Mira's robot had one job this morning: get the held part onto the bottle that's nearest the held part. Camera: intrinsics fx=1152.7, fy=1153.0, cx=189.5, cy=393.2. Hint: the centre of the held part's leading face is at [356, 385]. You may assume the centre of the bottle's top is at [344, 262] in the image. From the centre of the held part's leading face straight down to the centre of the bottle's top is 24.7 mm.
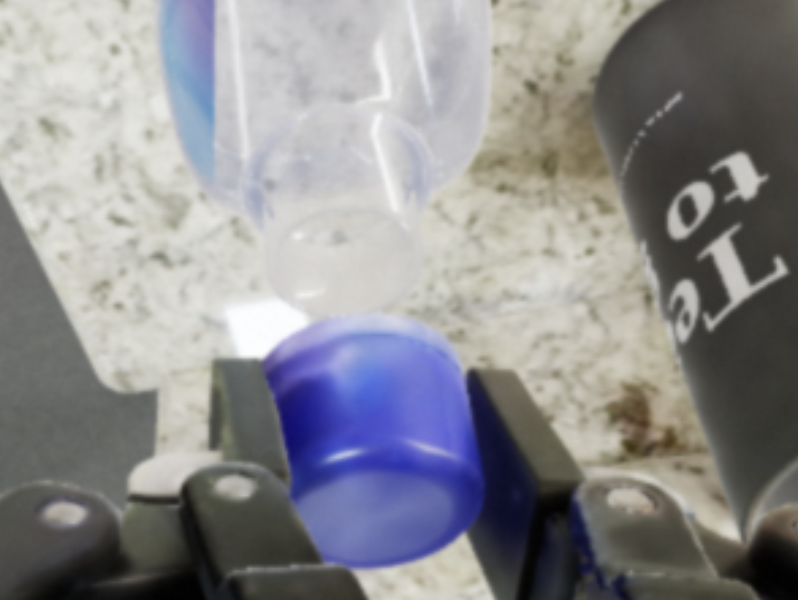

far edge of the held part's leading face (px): [362, 448]
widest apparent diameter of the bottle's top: 160 px
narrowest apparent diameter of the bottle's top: 117 px
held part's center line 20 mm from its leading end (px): [371, 497]
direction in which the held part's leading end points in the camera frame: [-0.01, -0.76, 0.65]
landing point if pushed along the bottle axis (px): [344, 270]
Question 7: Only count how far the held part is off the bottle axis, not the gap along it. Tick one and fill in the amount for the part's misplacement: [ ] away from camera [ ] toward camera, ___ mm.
Away from camera, 1.7 mm
